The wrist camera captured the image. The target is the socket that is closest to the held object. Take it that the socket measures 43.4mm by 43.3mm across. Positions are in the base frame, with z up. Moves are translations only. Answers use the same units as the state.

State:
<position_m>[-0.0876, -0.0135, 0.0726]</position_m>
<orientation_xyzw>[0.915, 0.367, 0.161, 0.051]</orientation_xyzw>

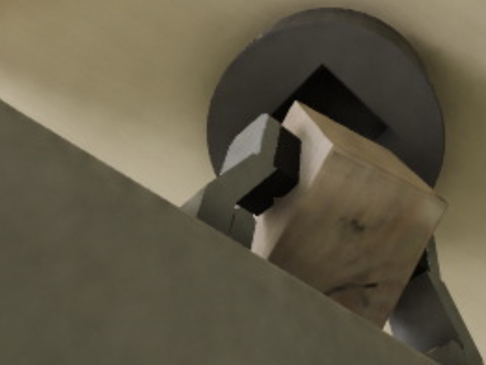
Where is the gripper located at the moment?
[-0.0876, -0.0135, 0.0726]
